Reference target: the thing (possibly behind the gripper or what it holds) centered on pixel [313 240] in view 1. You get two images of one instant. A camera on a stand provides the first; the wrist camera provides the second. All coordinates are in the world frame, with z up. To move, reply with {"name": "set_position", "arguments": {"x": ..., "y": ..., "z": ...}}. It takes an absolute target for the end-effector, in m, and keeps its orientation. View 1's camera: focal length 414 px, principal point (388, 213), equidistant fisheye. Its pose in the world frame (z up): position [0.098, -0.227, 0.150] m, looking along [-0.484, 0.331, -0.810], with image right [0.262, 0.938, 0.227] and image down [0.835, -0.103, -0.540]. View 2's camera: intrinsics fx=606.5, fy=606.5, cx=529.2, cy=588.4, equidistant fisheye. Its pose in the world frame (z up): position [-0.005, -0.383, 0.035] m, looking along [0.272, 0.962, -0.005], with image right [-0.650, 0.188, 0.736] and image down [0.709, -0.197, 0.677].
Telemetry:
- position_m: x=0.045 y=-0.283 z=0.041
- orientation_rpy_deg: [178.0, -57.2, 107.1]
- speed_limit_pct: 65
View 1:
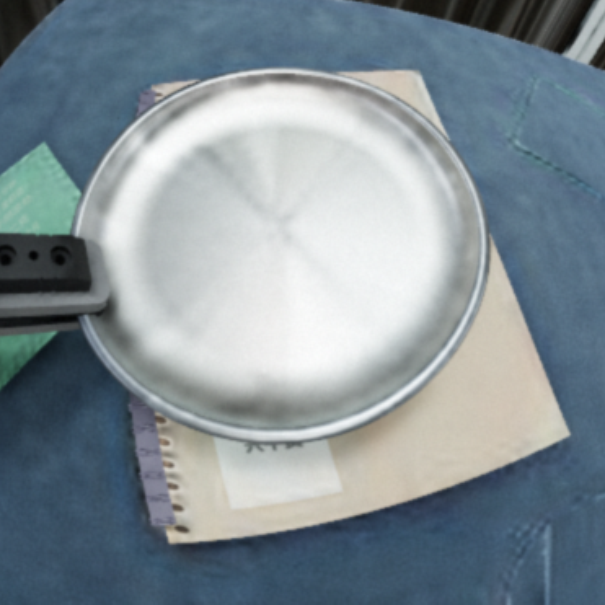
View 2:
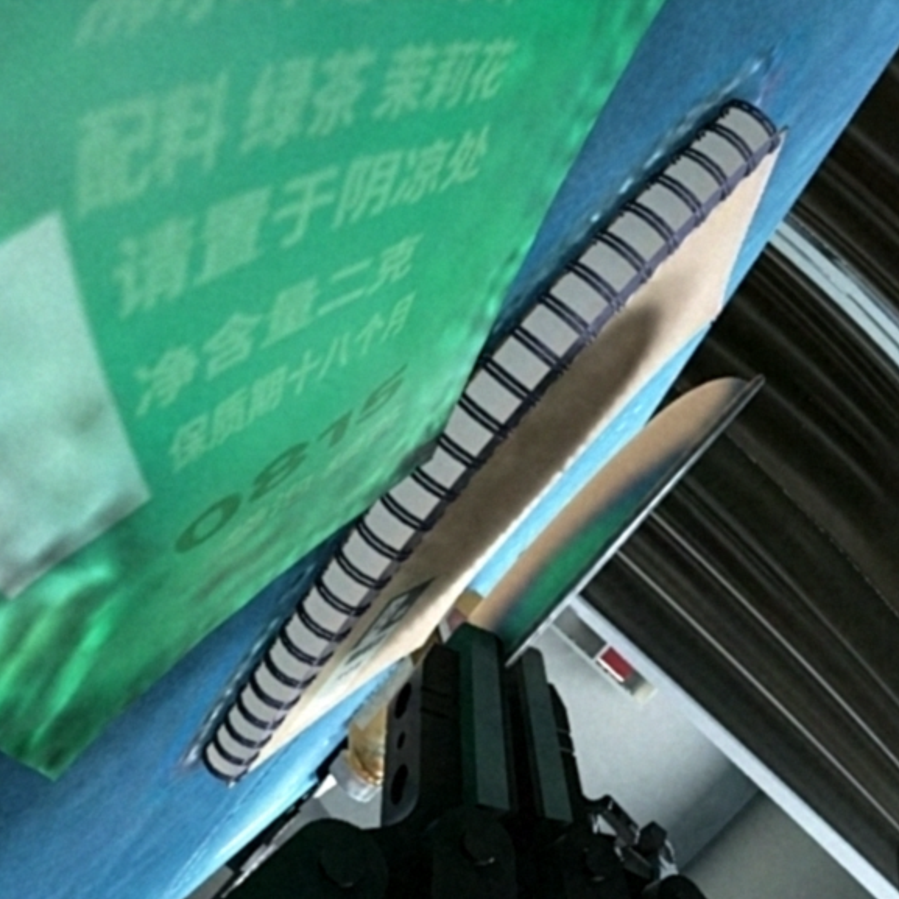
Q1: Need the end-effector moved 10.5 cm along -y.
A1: {"name": "set_position", "arguments": {"x": 0.045, "y": -0.388, "z": 0.041}}
